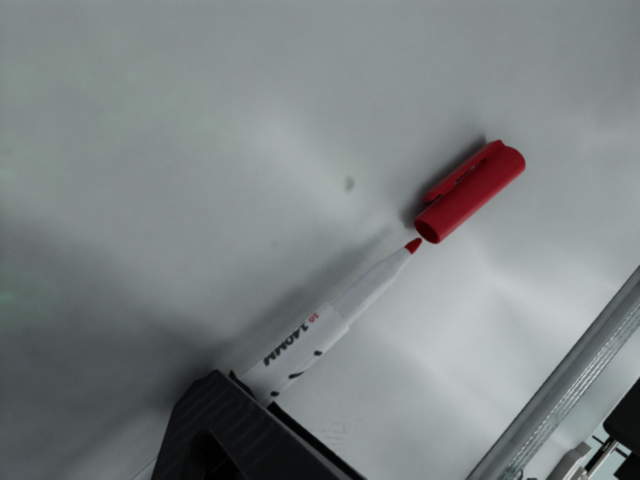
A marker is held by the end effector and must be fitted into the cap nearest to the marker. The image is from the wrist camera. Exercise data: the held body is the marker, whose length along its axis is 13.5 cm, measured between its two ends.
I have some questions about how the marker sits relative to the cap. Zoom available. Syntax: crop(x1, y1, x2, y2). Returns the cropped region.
crop(340, 160, 490, 310)
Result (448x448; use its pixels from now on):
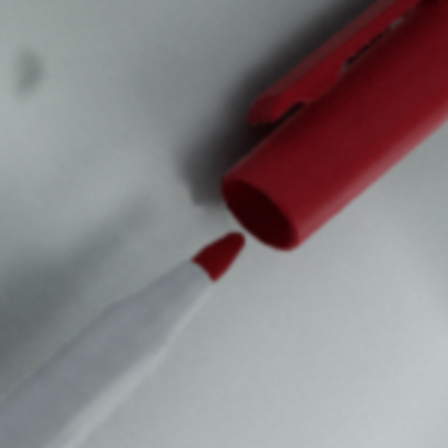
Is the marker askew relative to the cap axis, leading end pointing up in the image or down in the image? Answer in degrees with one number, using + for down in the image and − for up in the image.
-2
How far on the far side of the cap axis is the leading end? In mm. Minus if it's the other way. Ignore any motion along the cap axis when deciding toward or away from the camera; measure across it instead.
-2.9
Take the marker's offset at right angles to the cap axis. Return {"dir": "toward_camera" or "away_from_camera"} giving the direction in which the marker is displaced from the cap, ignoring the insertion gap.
{"dir": "toward_camera"}
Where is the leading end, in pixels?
(241, 234)
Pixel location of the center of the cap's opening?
(257, 213)
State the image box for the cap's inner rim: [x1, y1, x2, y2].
[223, 179, 292, 247]
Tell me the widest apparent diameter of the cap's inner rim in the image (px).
88 px
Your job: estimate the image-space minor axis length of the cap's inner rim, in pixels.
38 px
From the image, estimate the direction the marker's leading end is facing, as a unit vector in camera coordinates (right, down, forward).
[0.75, -0.63, 0.19]
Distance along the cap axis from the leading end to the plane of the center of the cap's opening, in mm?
4.2 mm
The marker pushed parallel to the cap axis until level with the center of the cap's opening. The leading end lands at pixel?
(270, 210)
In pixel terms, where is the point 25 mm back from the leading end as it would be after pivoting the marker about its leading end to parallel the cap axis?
(63, 389)
